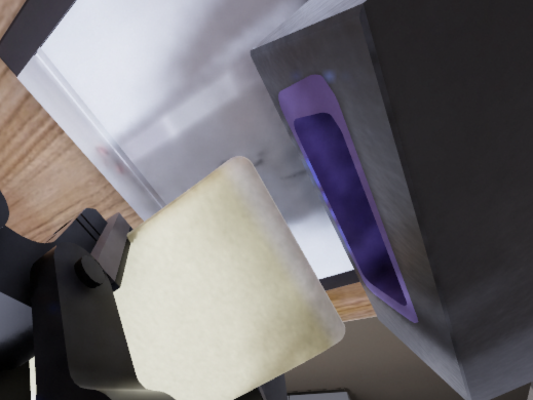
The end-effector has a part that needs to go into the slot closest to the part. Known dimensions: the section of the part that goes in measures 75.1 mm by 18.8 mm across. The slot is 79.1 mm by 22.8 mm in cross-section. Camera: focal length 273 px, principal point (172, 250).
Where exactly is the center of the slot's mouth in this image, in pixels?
(354, 222)
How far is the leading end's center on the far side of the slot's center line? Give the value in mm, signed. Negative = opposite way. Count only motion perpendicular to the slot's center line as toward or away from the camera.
-6.0
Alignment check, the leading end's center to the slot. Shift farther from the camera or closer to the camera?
Farther
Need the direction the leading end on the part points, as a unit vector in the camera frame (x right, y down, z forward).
[0.81, -0.56, -0.16]
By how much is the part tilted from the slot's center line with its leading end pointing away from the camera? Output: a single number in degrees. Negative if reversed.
+4
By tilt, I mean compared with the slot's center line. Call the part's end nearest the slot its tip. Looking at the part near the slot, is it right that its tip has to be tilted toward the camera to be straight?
Yes
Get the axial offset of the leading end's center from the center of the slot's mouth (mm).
19.4 mm
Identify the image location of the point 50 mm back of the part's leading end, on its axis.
(168, 332)
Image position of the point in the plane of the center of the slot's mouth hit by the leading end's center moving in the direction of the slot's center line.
(356, 213)
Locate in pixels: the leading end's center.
(297, 250)
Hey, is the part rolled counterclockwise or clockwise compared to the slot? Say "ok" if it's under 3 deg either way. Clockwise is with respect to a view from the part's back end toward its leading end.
Counterclockwise
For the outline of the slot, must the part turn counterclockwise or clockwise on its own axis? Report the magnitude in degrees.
Clockwise, 7 deg
